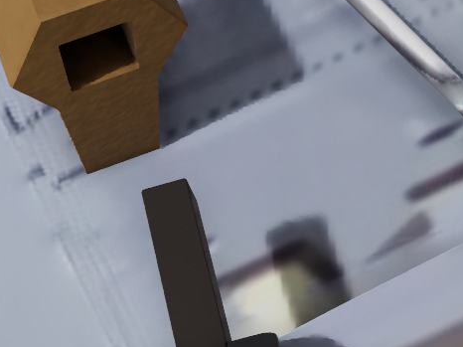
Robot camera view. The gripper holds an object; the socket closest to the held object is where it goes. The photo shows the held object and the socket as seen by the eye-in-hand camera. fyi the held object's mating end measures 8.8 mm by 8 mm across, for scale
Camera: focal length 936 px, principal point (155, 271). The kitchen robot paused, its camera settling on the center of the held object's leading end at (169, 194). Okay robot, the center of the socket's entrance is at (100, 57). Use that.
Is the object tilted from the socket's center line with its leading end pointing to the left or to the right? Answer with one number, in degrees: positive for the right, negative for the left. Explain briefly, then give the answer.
Leading end at (169, 194)
20 mm back along its center line: (193, 304)
If it were straight, that would be at (212, 299)
The difference has a component of 20.2 px to the left
At about 6.33 px/mm, that's 20.2 / 6.33 = 3.2 mm
Its back end leans asin(3.2 / 20) = 9° that way, so its leading end points to the right
So: 9
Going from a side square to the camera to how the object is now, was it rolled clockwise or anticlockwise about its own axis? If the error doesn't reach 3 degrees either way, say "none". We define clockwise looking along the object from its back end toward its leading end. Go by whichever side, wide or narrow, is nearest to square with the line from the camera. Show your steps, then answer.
Across its leading end, its midline runs from (147, 200) to (191, 187)
Square to the camera, that would run from (146, 199) to (191, 189)
So it's rolled about 8° anticlockwise
So: anticlockwise
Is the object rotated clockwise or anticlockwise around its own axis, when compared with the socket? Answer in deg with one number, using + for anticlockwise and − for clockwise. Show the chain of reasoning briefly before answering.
Across its leading end, its midline runs from (147, 200) to (191, 187)
Matched to the socket, that would run from (146, 198) to (192, 189)
So it's rolled about 10° anticlockwise
So: 10
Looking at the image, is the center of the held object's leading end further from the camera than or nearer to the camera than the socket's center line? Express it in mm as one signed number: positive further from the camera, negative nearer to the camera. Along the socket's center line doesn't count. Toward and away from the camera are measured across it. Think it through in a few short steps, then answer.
Leading end at (169, 194), socket at (100, 57)
Gap along the axis ≈ 28.7 mm
Pushed straight in, it lands at (113, 60)
Its miss has a component of 8.4 px further from the camera
Scale that way ≈ 3.36 px/mm
Offset = 8.4 / 3.36 = 2.5 mm
So: 2.5
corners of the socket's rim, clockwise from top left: (58, 45), (131, 20), (139, 68), (71, 92)
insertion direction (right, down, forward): [-0.34, -0.86, 0.38]
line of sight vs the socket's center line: 54 degrees
